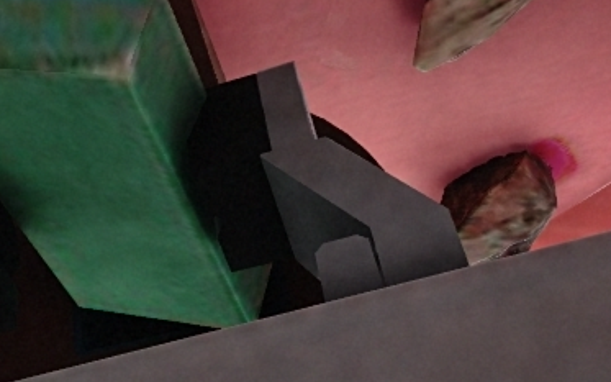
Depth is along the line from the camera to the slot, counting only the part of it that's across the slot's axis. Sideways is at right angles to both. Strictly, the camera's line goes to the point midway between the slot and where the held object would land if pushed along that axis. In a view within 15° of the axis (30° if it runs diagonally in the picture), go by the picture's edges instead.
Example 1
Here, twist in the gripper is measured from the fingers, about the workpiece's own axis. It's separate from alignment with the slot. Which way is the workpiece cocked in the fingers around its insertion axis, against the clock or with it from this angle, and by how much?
With the clock, 24°
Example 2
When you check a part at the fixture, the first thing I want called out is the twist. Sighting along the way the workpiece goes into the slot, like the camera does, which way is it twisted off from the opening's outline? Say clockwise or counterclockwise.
clockwise
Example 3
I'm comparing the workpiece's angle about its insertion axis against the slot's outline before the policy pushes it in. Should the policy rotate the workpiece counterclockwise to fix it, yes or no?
Yes.
